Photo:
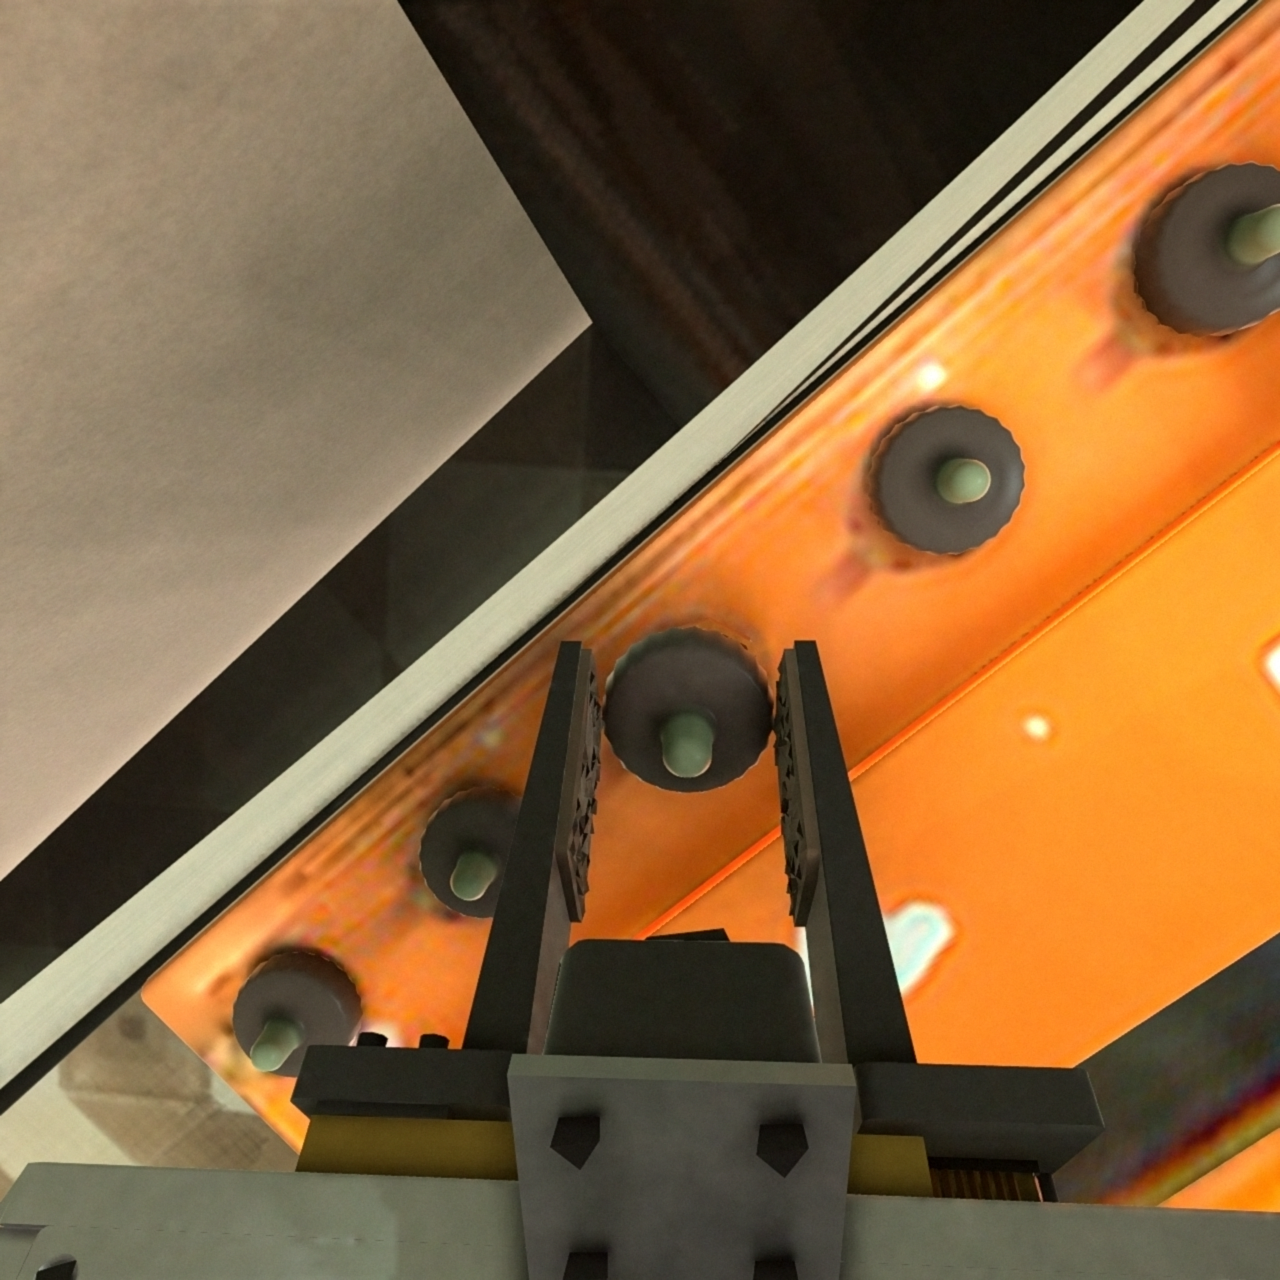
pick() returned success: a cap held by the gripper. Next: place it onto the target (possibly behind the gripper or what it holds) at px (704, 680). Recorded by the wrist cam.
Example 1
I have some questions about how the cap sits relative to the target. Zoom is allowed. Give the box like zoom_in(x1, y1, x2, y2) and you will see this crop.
zoom_in(510, 560, 820, 870)
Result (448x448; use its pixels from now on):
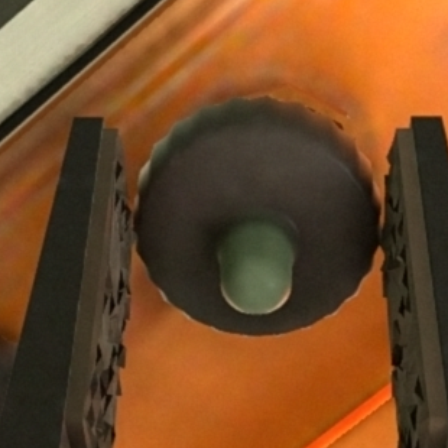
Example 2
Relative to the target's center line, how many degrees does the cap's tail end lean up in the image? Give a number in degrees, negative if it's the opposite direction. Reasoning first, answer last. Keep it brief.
Leading end at (256, 204)
20 mm back along its center line: (256, 276)
If it were straight, that would be at (256, 243)
The difference has a component of 33.6 px down in the image
At about 7.3 px/mm, that's 33.6 / 7.3 = 4.6 mm
Its tail end leans asin(4.6 / 20) = 13° that way, so its leading end points up in the image
Answer: -13
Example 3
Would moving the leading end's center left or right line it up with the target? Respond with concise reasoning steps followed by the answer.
Leading end at (256, 204), target at (281, 173)
Gap along the axis ≈ 34.4 mm
Pushed straight on, it lands at (258, 154)
Its miss has a component of 23.4 px left
Scale that way ≈ 5.69 px/mm
Offset = 23.4 / 5.69 = 4.1 mm
Answer: Right
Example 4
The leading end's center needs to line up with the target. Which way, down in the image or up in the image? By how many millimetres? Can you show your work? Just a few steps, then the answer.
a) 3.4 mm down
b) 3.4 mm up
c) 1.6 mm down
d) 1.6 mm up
Leading end at (256, 204), target at (281, 173)
Gap along the axis ≈ 34.4 mm
Pushed straight on, it lands at (258, 154)
Its miss has a component of 18.9 px up in the image
Scale that way ≈ 5.54 px/mm
Offset = 18.9 / 5.54 = 3.4 mm
Answer: a
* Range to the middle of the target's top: 21.0 cm
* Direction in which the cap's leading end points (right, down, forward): [0.06, -0.40, 0.91]
